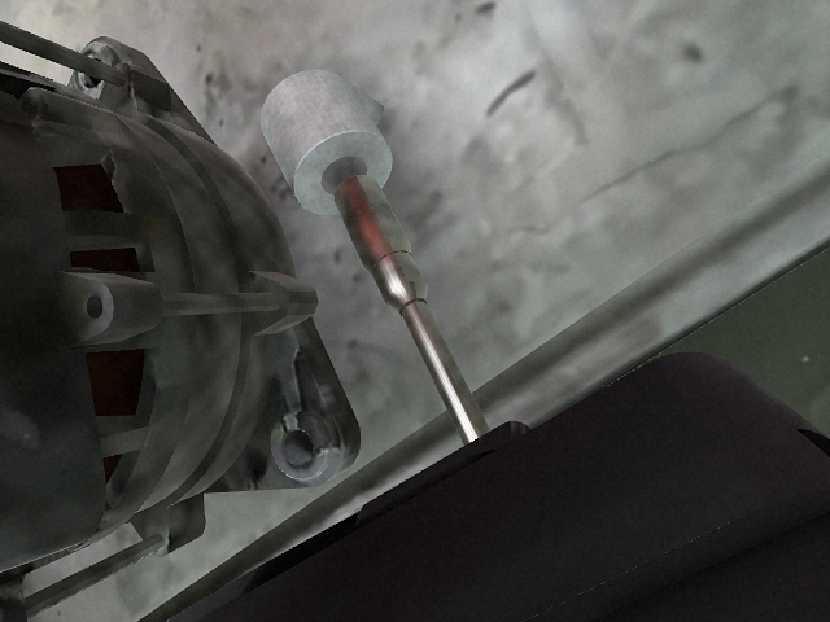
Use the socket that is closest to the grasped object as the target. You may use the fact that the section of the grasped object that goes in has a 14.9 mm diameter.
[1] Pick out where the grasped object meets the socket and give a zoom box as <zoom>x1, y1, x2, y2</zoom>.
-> <zoom>240, 130, 480, 370</zoom>
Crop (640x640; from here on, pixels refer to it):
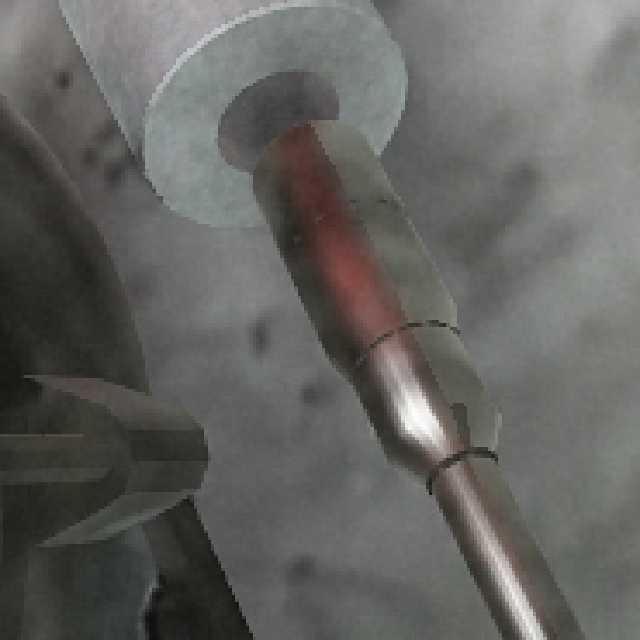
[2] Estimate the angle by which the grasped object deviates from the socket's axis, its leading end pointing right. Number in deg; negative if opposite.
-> +3
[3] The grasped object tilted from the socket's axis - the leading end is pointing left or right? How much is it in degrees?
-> 3° right
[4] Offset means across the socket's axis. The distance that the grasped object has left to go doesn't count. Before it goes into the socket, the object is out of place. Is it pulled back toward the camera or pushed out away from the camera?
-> Pulled back
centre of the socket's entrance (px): [279, 123]
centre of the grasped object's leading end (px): [309, 165]
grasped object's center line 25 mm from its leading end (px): [388, 325]
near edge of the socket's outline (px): [254, 81]
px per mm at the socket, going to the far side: 5.9
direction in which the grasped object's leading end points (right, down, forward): [-0.39, -0.79, 0.47]
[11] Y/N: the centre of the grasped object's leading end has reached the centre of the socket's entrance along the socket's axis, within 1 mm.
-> no
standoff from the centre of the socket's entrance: 10.1 mm
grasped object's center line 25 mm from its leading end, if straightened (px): [399, 320]
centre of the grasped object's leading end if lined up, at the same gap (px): [311, 180]
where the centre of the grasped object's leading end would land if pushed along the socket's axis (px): [276, 108]
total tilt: 3°
